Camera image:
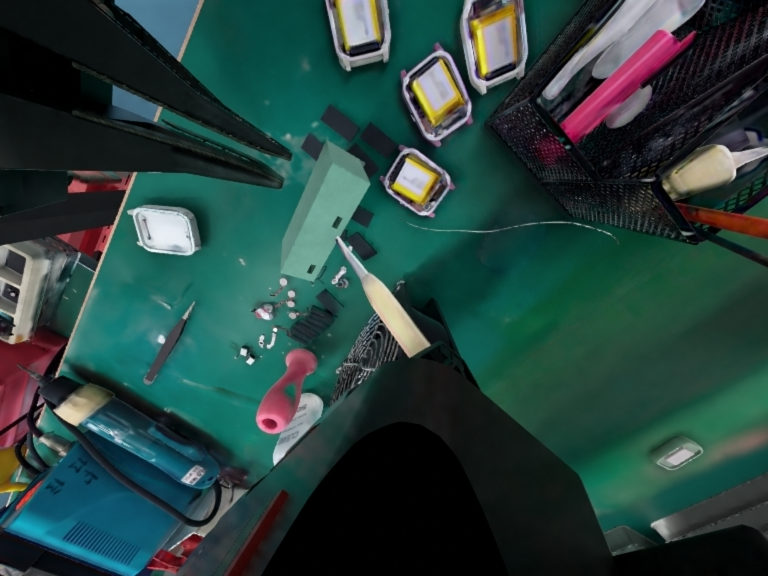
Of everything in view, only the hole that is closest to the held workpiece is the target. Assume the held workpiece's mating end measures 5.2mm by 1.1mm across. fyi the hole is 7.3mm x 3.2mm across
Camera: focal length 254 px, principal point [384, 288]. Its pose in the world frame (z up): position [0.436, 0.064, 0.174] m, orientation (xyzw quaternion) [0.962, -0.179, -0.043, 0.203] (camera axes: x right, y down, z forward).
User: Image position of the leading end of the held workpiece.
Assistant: [336, 238]
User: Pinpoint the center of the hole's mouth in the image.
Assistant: [337, 222]
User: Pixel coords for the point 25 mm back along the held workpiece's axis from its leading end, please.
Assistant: [359, 269]
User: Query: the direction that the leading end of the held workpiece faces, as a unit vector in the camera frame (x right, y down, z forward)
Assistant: [-0.54, -0.71, 0.44]
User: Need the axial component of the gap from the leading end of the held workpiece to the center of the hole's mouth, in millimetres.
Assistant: 5 mm
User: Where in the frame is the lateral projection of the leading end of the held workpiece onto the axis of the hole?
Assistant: [338, 227]
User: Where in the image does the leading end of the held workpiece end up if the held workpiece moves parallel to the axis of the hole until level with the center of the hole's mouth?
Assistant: [335, 233]
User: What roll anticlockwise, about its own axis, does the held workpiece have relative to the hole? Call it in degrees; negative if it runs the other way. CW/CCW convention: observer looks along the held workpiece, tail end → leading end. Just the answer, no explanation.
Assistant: -7
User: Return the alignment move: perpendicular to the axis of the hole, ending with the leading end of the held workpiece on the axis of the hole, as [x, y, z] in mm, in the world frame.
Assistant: [3.7, 5.1, 2.1]
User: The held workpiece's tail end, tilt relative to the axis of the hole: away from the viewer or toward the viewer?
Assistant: Away
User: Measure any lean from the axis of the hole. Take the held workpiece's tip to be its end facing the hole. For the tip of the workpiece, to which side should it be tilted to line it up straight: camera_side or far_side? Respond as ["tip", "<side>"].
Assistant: ["tip", "far_side"]
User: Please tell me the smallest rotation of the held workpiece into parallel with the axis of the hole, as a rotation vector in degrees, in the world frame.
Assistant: [-17, -14, -5]
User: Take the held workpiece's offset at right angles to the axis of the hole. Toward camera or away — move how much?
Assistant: 6 mm toward the camera.
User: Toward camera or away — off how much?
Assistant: 6 mm away from the camera.
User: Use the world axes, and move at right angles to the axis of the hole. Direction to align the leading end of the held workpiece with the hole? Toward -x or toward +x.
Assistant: +x
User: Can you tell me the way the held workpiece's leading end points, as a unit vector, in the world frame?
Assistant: [-0.34, 0.64, -0.69]
